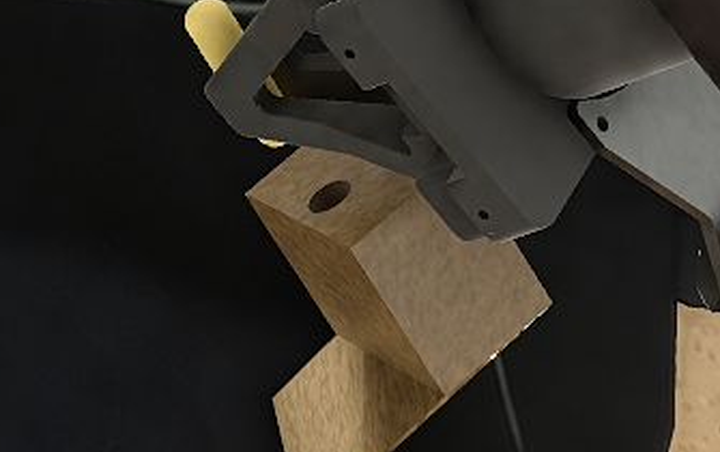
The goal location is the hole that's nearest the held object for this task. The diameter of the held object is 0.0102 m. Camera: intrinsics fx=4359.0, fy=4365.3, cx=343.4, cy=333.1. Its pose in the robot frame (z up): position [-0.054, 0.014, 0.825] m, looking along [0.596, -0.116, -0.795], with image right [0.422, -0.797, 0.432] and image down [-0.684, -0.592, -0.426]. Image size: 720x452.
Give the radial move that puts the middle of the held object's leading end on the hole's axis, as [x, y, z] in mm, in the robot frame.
[-4.1, -3.2, 5.6]

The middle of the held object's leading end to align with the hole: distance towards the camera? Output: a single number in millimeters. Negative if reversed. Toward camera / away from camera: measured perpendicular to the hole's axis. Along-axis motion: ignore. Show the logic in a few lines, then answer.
Leading end at x=284, y=139, hole at x=329, y=196
Gap along the axis ≈ 14.6 mm
Pushed straight in, it lands at x=315, y=187
Its miss has a component of 15.5 px further from the camera
Scale that way ≈ 2.07 px/mm
Offset = 15.5 / 2.07 = 7.5 mm
So: +7.5

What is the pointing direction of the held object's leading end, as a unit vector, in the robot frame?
[-0.01, -0.87, -0.49]

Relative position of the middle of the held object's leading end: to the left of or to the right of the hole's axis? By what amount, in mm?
1.6 mm left

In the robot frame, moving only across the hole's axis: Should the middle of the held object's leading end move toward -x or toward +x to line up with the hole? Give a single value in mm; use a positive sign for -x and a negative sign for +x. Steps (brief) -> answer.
Move to the right ≈ 1.6 mm, along [0.72, -0.35, 0.60]
Move further from the camera ≈ -7.5 mm, along [0.70, 0.36, -0.62]
x: 1.6 × 0.72 + -7.5 × 0.7 = -4.1 mm
So: +4.1

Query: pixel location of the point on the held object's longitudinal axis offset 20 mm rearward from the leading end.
x=241, y=71

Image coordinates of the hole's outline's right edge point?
x=350, y=182

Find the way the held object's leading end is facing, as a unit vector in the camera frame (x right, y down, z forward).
[0.48, 0.73, 0.49]

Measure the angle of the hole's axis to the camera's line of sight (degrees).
62

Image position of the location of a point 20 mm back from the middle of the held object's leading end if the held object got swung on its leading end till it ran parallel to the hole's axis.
x=241, y=72

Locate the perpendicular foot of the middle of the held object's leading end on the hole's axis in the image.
x=298, y=148
